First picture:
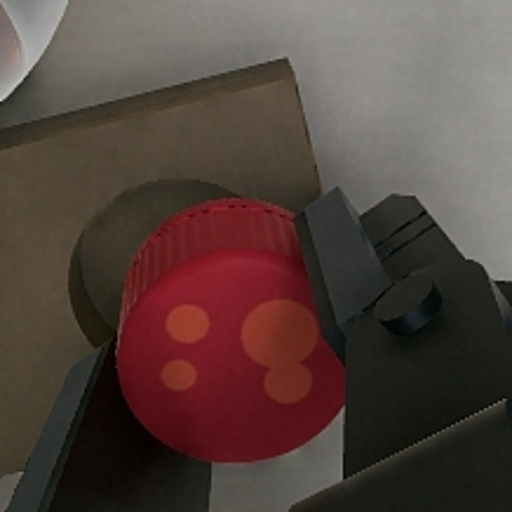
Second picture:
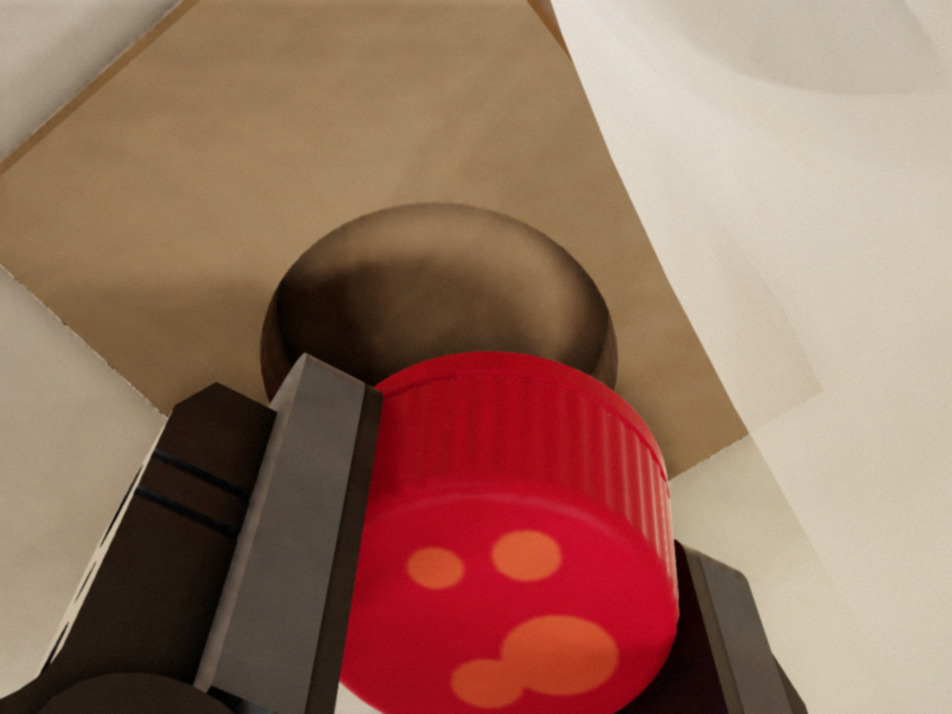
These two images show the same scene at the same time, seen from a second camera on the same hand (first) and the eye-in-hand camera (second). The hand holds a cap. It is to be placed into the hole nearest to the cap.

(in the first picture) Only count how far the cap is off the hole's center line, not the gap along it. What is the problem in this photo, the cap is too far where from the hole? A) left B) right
B
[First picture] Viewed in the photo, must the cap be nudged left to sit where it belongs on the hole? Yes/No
Yes
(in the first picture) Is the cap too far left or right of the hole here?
right
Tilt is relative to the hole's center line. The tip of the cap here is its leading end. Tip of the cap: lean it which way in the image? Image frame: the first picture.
Right
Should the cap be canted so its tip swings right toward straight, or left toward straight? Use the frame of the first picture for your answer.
Right
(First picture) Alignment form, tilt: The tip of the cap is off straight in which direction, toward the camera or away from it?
The tip is off straight by 4° toward the camera.
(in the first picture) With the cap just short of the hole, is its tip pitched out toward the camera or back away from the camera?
Out toward the camera
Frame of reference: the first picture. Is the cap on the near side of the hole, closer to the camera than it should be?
Yes
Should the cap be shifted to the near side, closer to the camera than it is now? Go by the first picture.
No
